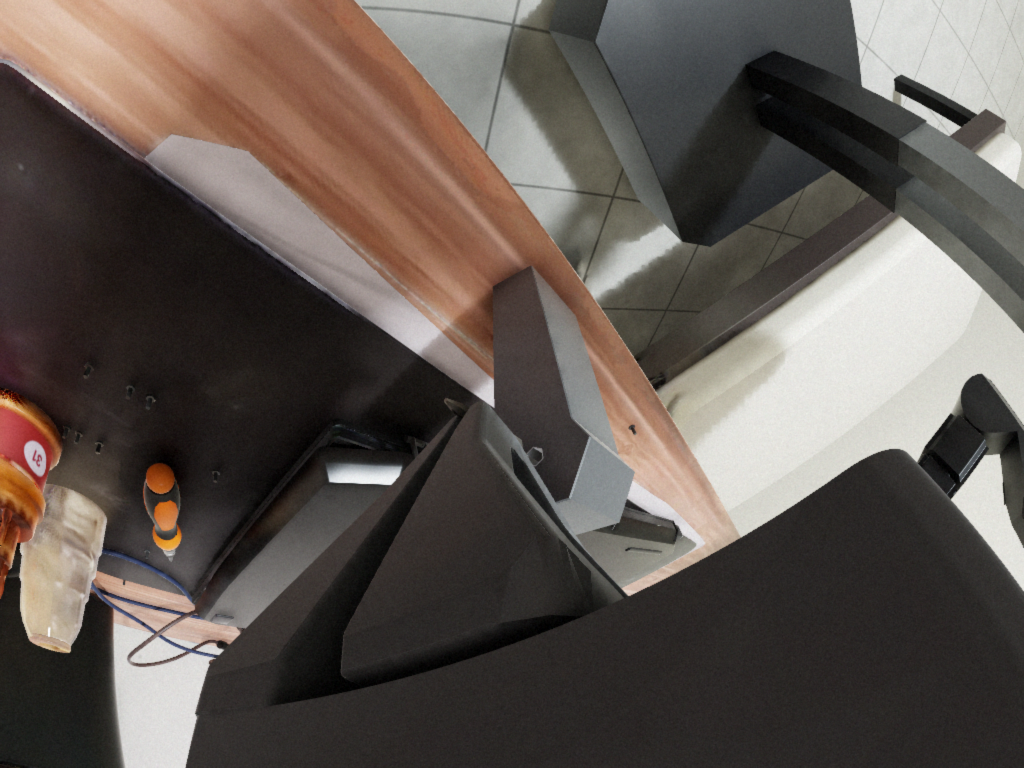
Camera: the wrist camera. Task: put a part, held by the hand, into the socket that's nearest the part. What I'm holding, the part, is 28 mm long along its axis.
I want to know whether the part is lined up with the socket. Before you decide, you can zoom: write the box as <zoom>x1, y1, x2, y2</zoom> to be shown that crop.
<zoom>420, 370, 560, 510</zoom>
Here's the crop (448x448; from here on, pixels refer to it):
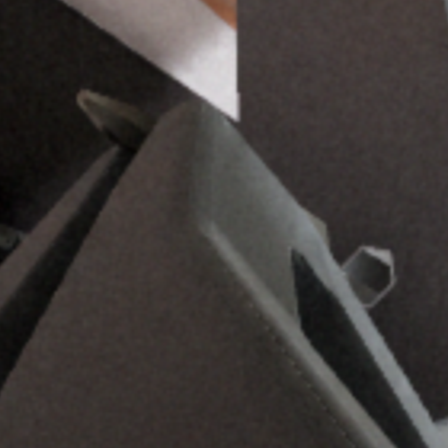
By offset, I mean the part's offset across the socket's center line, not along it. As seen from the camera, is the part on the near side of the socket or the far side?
far
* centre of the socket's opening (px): [366, 276]
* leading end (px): [306, 243]
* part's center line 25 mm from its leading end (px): [109, 114]
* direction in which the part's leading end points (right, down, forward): [0.54, 0.45, 0.71]
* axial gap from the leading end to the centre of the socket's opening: 5.7 mm
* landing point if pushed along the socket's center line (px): [344, 266]
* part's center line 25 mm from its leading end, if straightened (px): [105, 123]
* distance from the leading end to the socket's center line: 2.5 mm
